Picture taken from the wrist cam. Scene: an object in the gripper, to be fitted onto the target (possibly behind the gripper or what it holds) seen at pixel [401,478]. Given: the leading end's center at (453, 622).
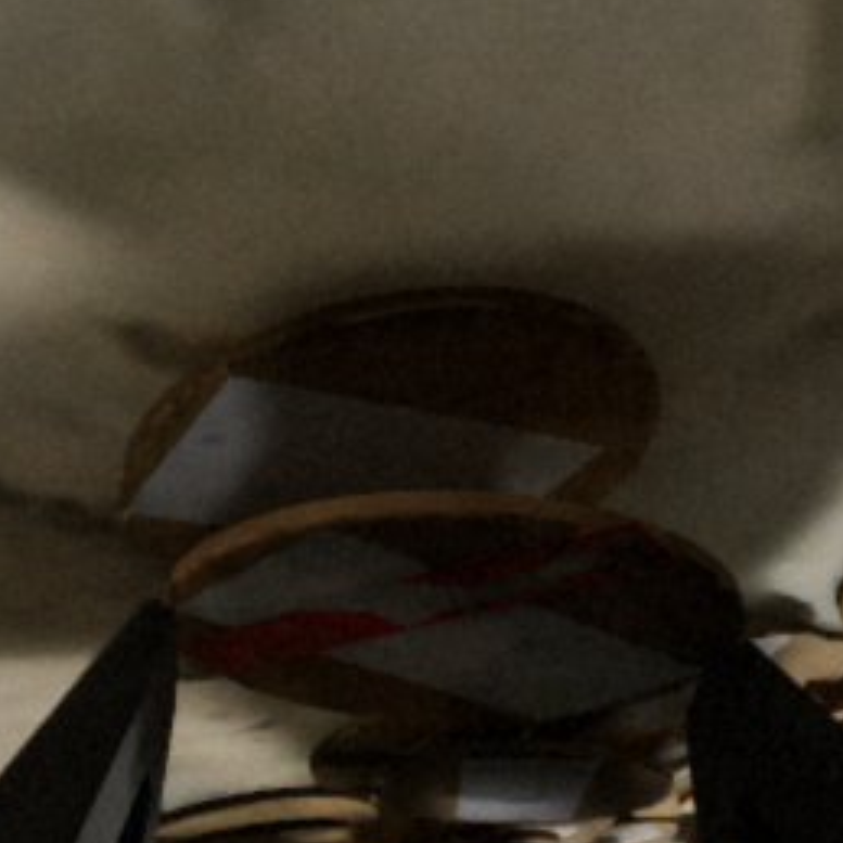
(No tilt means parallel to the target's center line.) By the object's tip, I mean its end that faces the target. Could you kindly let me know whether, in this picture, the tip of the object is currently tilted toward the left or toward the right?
The tip is tilted toward the right.
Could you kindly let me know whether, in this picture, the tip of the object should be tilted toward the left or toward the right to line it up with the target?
The tip should be tilted toward the left.
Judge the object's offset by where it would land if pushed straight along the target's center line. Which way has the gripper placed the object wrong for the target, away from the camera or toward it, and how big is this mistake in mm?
Away from the camera, 4 mm.
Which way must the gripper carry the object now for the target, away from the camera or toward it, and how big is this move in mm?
Toward the camera, 4 mm.
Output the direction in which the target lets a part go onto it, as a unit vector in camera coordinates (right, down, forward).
[-0.21, -0.80, 0.57]
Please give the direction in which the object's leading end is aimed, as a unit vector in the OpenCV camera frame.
[0.03, -0.82, 0.56]
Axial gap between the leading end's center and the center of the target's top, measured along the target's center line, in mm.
15 mm
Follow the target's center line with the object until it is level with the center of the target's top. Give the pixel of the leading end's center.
(423, 493)
